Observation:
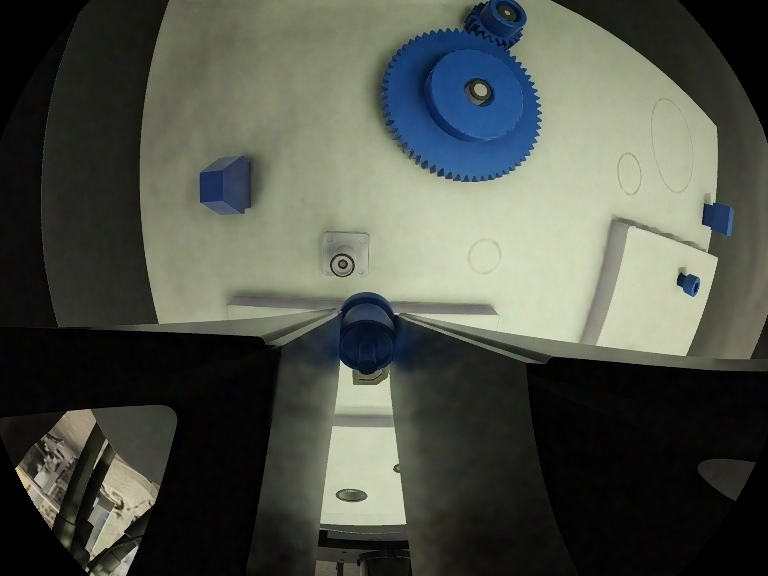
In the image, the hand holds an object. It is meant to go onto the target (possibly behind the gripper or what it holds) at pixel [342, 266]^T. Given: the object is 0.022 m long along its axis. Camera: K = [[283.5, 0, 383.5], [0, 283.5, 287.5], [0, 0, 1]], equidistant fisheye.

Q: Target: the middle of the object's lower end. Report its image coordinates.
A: (366, 317)
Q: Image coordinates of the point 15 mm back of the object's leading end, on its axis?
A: (367, 347)
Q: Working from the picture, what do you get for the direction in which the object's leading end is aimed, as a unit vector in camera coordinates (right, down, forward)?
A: [-0.06, -0.35, 0.94]
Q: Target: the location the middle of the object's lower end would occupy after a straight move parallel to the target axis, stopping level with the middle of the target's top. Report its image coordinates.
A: (366, 285)
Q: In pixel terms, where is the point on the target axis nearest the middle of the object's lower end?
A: (334, 291)
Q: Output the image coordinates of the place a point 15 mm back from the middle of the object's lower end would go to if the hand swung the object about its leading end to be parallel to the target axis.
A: (366, 347)
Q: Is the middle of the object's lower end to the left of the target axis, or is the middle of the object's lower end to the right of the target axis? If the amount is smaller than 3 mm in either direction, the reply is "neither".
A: Right
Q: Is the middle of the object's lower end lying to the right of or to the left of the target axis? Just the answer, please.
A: Right
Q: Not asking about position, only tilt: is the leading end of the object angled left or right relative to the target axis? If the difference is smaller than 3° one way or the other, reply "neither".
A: neither
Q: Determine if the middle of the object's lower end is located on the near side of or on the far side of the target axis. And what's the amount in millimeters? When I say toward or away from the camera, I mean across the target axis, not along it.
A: 6.0 mm to the far side
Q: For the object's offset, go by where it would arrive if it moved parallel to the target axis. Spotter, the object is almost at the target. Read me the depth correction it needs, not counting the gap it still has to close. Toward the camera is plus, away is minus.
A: +6.0 mm
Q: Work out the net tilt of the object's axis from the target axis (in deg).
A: 0
